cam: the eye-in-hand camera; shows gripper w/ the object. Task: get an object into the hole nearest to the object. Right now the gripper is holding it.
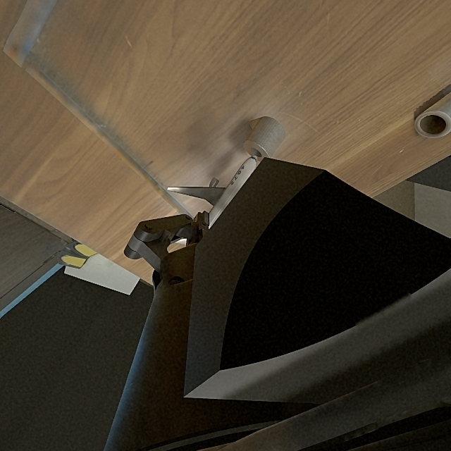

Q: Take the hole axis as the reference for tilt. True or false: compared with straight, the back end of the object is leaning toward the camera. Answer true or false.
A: false
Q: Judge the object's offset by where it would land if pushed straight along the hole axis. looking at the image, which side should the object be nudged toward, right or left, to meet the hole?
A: left
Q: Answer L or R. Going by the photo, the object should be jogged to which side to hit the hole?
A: L
